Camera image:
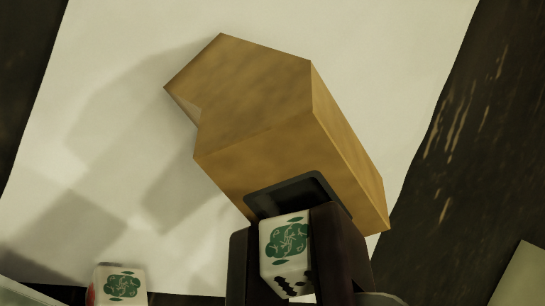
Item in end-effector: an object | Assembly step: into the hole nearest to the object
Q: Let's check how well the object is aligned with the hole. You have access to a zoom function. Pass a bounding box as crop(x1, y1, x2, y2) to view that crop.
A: crop(220, 136, 390, 306)
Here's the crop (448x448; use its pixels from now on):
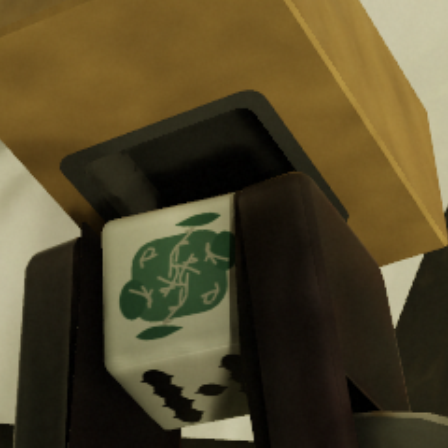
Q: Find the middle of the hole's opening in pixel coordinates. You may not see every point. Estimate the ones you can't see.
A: (206, 192)
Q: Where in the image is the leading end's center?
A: (202, 239)
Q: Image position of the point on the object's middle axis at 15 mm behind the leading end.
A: (212, 378)
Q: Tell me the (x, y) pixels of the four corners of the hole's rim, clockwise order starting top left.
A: (78, 166), (248, 103), (330, 217), (168, 271)
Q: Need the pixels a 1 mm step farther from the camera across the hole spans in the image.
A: 6.3
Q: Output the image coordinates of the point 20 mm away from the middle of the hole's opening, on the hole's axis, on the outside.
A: (208, 352)
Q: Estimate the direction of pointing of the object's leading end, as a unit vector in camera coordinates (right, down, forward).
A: [-0.04, -0.79, 0.61]
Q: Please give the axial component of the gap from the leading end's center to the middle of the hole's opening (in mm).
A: 8.0 mm
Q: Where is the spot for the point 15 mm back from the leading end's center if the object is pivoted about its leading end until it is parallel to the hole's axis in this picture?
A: (203, 365)
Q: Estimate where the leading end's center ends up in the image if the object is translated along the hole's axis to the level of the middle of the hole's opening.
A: (201, 179)
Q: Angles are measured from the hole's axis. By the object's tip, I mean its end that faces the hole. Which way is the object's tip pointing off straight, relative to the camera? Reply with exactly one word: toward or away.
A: toward
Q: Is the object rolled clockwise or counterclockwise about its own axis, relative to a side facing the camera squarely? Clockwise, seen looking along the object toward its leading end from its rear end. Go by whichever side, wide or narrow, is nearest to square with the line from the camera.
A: Counterclockwise
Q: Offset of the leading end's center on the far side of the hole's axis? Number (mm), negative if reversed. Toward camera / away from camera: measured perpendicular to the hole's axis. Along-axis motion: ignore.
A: -2.1
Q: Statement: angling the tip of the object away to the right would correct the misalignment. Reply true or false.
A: true
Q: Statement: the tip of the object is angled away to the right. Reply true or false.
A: false
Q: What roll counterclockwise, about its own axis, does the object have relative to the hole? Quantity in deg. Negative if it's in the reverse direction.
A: -9
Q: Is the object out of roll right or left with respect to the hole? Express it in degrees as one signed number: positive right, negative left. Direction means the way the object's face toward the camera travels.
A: 9
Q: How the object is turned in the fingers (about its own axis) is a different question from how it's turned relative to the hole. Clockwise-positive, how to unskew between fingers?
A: -9°
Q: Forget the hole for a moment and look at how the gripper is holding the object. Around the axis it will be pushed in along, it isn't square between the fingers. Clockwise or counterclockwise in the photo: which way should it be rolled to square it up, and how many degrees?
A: counterclockwise, 9 degrees
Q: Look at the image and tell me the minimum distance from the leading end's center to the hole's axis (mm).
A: 2.2 mm
